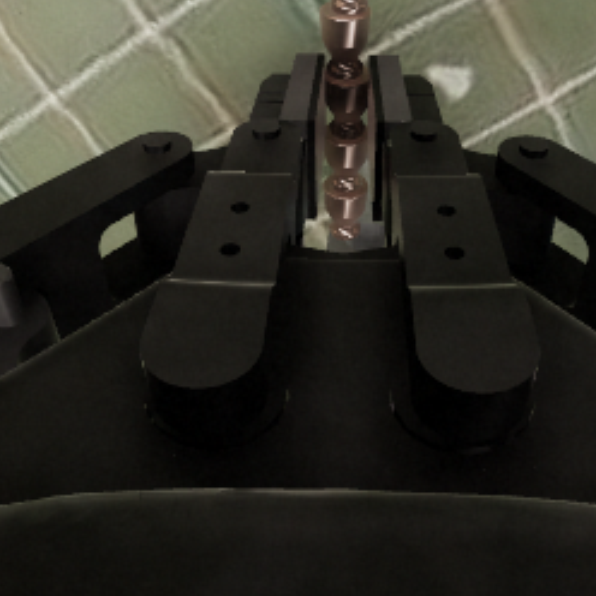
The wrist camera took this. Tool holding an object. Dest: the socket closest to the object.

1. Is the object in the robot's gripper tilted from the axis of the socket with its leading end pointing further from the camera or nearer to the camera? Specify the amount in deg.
3 deg further
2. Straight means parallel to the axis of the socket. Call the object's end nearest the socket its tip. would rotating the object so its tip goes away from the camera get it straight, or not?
no
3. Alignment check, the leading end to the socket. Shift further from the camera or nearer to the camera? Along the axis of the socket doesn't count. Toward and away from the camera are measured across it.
Further
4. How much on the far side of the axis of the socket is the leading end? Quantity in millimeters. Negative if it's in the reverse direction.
-1.7
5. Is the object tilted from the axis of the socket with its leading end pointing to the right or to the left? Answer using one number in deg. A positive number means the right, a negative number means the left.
-5
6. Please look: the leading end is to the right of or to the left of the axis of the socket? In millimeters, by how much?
5.9 mm left
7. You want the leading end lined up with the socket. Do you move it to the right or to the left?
Right
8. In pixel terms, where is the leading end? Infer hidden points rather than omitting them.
[345, 231]
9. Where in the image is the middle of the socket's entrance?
[367, 236]
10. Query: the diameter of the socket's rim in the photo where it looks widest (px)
46
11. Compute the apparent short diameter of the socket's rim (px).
28
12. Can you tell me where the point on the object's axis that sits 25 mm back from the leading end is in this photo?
[345, 154]
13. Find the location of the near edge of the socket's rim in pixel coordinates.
[369, 250]
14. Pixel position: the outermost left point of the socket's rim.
[344, 238]
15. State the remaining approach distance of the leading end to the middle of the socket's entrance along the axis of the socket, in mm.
3.7 mm
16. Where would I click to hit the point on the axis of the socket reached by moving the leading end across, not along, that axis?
[366, 225]
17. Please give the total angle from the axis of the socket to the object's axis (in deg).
5
